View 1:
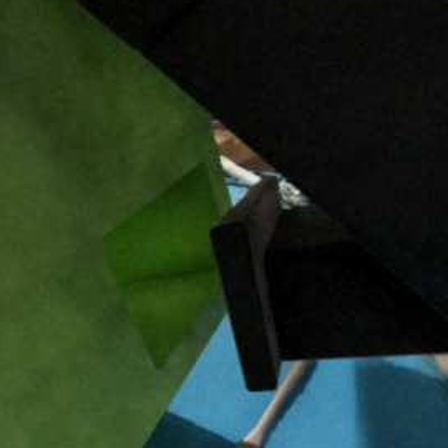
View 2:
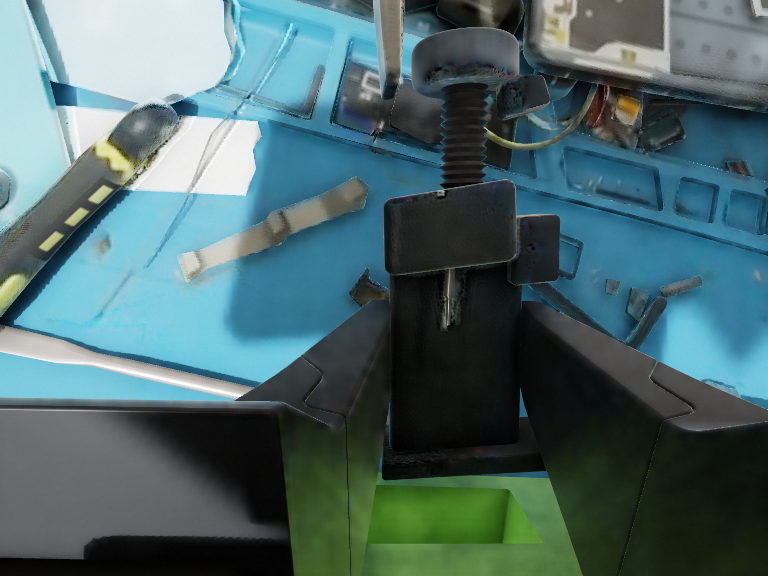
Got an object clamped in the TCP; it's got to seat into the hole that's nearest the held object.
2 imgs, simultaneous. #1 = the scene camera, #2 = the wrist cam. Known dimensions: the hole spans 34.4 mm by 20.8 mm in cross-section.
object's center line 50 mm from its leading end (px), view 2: (456,213)
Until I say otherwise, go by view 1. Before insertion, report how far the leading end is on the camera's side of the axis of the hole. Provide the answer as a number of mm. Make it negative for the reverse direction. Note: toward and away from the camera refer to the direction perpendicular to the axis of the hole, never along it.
1.8
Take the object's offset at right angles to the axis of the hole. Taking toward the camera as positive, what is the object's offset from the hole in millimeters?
1.8 mm
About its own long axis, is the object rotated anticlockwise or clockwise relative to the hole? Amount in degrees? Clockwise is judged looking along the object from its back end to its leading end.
clockwise, 7 degrees
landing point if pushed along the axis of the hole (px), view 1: (181,277)
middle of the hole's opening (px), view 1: (184,254)
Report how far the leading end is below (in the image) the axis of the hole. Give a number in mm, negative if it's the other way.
3.4
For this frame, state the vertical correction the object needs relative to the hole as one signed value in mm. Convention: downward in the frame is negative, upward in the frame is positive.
+3.4 mm
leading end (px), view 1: (252,266)
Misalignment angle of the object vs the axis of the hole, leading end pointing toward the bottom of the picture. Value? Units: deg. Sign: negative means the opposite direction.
1
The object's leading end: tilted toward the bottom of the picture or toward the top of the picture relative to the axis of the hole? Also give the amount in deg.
down, 1 degree
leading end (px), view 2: (463,454)
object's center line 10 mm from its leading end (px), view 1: (327,253)
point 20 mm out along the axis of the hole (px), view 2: (457,421)
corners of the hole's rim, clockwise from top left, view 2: (359,484), (508,488), (545,546), (367,543)
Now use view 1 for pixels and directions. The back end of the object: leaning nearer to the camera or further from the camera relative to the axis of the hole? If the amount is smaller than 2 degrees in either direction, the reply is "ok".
further
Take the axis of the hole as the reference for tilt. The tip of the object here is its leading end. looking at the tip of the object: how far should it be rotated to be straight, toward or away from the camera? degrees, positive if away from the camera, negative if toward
+8°
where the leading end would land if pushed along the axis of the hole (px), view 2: (456,506)
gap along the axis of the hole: 11.7 mm
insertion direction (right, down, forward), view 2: [-0.10, 0.98, 0.15]
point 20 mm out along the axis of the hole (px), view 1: (313,230)
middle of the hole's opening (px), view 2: (446,513)
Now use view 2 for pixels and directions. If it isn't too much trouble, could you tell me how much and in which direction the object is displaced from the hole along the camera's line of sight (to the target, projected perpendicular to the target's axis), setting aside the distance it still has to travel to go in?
3.3 mm away from the camera
